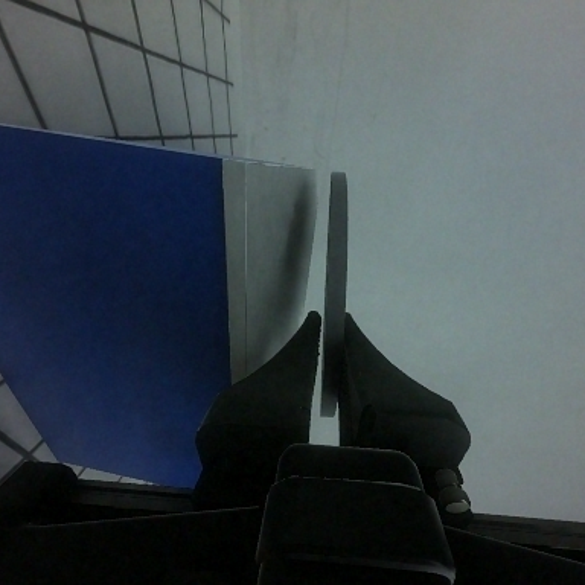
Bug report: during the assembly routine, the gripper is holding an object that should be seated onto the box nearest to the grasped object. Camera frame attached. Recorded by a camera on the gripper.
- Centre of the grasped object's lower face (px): (325, 293)
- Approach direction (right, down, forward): [-0.98, -0.17, 0.05]
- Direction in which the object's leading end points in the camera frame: [-1.00, -0.05, 0.04]
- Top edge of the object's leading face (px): (330, 186)
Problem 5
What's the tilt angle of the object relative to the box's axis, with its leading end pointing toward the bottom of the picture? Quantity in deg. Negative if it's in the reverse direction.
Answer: 7
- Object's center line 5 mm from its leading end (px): (332, 294)
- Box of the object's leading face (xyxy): [320, 172, 331, 416]
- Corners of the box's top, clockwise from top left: (245, 160), (322, 169), (302, 326), (246, 515)
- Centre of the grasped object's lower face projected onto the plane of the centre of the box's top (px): (293, 288)
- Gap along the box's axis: 22.1 mm
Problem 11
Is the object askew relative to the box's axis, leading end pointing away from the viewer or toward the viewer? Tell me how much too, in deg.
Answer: 1° toward
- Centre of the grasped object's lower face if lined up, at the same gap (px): (323, 307)
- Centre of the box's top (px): (293, 301)
